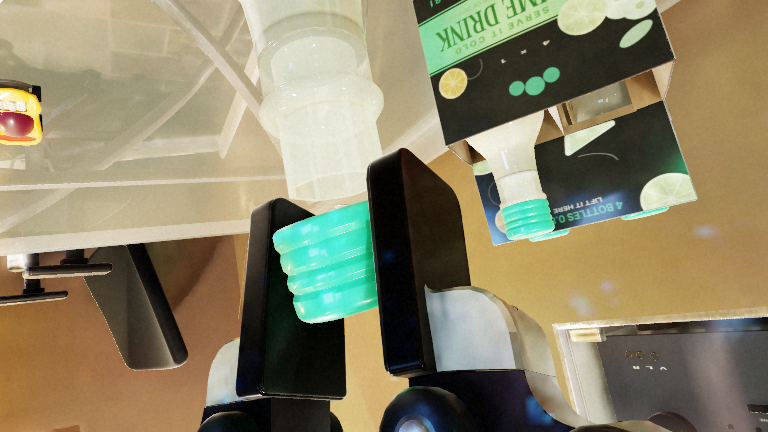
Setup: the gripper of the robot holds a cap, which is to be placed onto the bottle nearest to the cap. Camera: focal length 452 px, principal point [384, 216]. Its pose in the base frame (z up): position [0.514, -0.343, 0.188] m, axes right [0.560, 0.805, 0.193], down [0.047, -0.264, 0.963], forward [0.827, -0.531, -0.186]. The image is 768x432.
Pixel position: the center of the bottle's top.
[336, 186]

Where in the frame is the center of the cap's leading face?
[337, 213]

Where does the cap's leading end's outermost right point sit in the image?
[400, 193]

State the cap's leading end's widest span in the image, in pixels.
136 px

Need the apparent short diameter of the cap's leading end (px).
8 px

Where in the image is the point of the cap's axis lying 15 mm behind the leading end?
[361, 288]

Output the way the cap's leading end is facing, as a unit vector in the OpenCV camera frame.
[-0.31, -0.95, 0.02]

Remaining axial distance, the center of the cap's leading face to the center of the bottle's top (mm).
6 mm

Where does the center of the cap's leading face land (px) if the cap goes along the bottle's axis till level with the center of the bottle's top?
[332, 184]

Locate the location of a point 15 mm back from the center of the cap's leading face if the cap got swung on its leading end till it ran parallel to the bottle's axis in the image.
[351, 291]

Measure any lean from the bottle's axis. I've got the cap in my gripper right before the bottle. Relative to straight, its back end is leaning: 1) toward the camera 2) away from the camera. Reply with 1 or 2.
2

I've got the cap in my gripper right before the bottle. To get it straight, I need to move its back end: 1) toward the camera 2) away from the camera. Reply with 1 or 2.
1

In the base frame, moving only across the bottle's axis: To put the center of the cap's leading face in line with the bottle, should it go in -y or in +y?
-y

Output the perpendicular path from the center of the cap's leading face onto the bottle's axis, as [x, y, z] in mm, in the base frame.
[2.3, -0.8, 0.0]

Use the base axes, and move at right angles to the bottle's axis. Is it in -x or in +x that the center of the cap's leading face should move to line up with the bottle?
+x

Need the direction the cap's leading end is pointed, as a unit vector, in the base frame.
[-0.20, -0.01, -0.98]

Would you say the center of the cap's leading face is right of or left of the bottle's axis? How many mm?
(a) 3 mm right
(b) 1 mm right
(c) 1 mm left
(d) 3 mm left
c

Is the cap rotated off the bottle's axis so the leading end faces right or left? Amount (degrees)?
left, 7°

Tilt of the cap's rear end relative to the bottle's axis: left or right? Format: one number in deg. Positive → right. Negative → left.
7
